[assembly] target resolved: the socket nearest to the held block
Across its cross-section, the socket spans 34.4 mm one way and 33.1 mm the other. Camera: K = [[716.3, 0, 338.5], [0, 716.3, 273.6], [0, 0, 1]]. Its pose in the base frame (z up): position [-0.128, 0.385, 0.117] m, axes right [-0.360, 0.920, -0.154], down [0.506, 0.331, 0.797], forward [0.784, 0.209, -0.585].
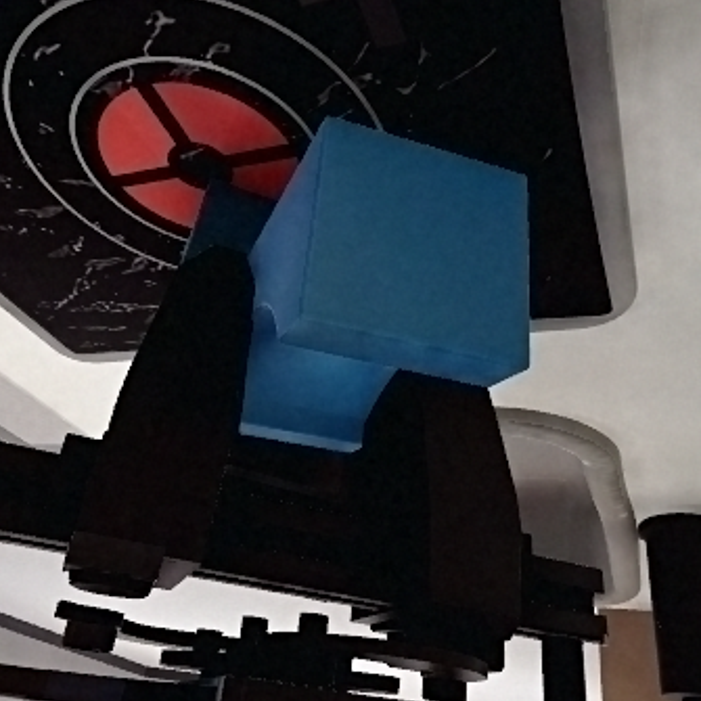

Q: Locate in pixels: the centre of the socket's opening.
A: (271, 392)
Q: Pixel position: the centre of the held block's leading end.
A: (288, 371)
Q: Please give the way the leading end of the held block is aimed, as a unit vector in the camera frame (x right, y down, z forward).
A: [-0.33, 0.38, 0.86]
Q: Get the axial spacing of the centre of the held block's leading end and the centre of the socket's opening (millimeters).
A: 7.4 mm
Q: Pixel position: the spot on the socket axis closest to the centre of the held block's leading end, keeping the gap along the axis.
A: (282, 378)
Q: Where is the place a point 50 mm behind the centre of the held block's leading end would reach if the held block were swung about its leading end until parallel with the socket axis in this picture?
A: (396, 229)
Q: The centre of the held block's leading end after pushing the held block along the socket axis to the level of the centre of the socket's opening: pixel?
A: (277, 385)
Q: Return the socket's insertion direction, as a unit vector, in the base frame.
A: [1.00, 0.00, 0.00]
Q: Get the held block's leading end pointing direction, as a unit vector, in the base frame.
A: [0.99, 0.00, -0.15]
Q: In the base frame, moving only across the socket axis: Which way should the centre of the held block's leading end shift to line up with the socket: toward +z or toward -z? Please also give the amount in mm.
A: +z, 1.9 mm
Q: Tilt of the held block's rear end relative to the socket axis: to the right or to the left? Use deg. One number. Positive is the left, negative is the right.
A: 1
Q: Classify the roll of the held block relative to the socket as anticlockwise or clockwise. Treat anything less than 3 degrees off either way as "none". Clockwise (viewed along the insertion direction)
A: anticlockwise
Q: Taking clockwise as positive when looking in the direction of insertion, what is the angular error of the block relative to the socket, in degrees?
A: -5°
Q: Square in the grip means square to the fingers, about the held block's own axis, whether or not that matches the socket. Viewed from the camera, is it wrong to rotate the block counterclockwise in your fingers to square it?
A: Yes
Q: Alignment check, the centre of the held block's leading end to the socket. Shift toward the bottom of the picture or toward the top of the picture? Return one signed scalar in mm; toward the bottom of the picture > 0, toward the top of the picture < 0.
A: 1.7
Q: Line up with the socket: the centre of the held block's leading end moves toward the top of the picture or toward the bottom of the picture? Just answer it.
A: down
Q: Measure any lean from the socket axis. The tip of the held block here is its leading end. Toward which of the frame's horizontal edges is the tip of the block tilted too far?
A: Toward the top edge
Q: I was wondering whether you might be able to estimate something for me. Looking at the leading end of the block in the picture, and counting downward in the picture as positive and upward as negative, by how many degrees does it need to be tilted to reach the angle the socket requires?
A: +9°
